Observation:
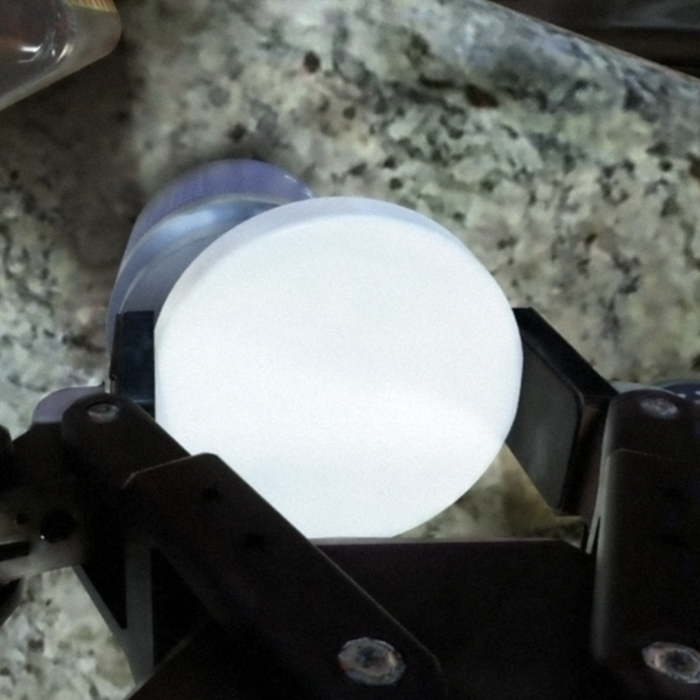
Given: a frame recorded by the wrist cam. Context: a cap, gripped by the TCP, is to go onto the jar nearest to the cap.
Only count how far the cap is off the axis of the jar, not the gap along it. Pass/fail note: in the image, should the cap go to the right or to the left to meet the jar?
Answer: To the left
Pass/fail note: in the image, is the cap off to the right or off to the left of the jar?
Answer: Off to the right
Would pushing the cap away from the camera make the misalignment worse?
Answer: No
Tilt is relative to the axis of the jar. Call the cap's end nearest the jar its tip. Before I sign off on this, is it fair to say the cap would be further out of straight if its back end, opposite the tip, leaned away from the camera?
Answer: Yes
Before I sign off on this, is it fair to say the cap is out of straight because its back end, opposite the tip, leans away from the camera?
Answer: Yes
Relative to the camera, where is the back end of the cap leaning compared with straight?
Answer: Away from the camera
